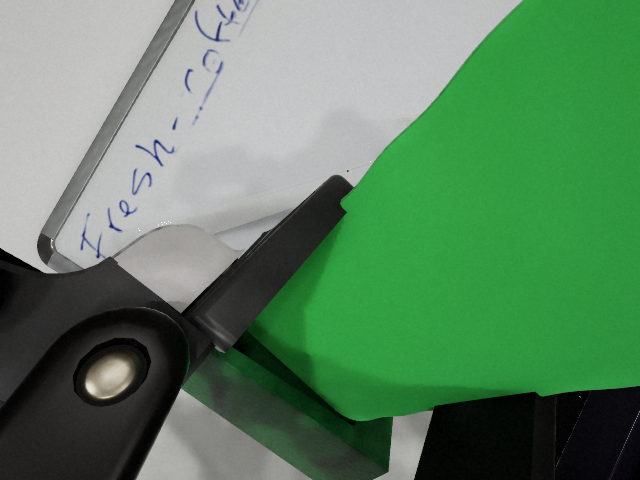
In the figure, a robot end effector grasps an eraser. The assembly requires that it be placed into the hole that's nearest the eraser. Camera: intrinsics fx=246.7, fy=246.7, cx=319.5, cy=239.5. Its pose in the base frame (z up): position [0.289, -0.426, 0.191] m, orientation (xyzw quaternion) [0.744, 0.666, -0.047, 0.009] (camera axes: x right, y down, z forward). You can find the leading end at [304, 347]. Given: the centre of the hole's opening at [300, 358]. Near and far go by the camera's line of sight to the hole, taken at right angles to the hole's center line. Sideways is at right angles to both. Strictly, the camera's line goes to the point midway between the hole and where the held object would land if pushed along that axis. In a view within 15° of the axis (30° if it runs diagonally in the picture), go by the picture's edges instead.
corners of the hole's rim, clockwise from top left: [257, 304], [366, 373], [355, 427], [224, 341]
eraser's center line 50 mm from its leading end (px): [404, 293]
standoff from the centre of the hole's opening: 11.0 mm
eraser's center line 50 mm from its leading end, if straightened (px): [368, 250]
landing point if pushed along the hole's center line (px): [295, 361]
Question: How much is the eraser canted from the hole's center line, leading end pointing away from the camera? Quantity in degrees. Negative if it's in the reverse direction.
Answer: +5.9
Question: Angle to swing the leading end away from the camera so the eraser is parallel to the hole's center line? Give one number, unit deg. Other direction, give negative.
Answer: -5.9
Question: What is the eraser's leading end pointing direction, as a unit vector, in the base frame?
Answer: [0.45, -0.64, -0.62]
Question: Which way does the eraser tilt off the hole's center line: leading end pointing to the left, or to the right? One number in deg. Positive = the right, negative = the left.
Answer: -15.4
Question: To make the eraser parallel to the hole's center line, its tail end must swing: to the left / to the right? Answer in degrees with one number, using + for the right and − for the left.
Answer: -15.4
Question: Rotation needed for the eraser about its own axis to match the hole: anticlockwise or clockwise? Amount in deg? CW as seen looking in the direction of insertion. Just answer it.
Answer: anticlockwise, 1.2°
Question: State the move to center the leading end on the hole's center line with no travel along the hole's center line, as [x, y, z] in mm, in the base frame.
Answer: [-0.3, 1.8, -2.1]
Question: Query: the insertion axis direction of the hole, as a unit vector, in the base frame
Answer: [0.68, -0.50, -0.53]
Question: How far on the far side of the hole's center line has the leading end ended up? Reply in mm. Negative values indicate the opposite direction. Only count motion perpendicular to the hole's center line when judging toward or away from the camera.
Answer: -2.6
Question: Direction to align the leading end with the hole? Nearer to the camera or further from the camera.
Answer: further
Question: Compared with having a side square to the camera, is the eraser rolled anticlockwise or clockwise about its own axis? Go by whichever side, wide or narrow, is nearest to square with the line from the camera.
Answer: anticlockwise
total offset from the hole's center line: 2.8 mm
